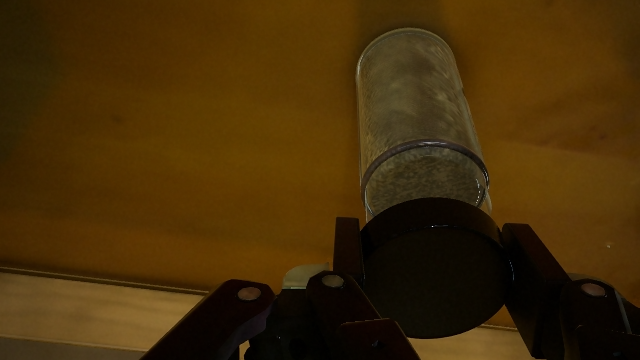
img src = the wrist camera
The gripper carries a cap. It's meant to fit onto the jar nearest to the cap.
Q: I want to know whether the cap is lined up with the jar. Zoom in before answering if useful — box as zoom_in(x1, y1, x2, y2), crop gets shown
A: zoom_in(310, 60, 560, 310)
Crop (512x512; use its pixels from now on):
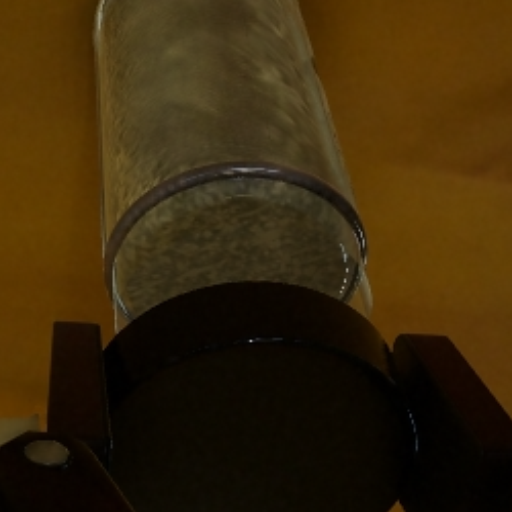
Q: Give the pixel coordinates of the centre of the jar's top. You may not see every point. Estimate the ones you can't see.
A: (242, 319)
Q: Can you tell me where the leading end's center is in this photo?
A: (239, 403)
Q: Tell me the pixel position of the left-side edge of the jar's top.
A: (115, 335)
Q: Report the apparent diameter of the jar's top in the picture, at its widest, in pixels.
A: 258
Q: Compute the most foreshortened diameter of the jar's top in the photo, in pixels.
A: 173
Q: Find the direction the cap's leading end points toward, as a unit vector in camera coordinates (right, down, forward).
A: [0.02, -0.58, 0.82]
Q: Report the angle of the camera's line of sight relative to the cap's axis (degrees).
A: 44
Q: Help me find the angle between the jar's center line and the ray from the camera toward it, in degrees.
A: 47
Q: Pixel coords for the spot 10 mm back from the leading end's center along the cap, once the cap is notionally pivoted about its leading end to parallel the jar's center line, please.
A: (247, 460)
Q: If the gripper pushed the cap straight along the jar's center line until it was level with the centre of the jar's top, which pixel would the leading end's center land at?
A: (225, 305)
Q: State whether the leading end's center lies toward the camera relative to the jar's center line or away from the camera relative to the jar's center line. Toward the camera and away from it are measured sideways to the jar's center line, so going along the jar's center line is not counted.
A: Toward
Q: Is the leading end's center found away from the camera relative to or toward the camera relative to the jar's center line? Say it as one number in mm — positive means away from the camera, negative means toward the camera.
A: -3.6
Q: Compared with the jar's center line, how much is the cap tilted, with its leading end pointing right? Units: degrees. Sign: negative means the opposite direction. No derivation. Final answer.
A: -2
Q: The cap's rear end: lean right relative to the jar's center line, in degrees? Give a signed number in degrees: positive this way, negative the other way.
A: 2
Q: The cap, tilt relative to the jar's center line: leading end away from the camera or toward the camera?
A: Away
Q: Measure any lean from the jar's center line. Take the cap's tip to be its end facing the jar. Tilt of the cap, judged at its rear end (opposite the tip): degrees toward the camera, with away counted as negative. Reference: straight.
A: 7°
